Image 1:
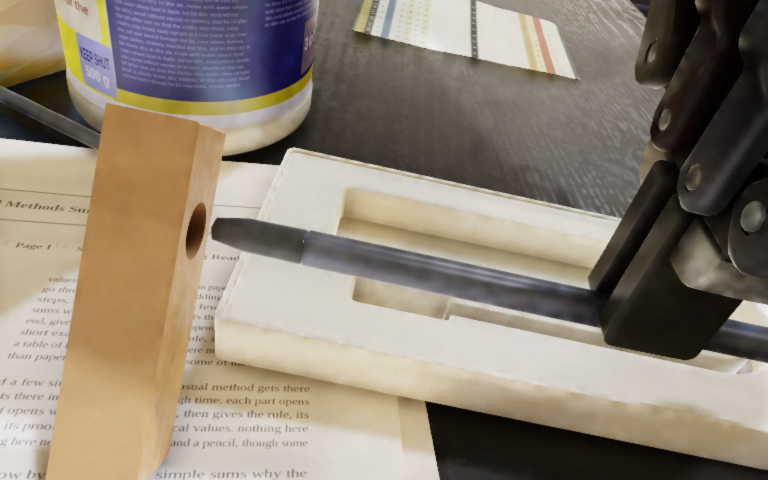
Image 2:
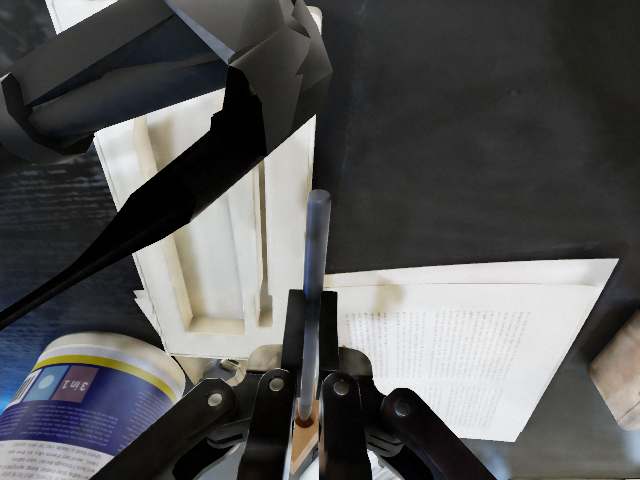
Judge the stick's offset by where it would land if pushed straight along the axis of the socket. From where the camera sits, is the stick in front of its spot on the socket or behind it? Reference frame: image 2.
in front
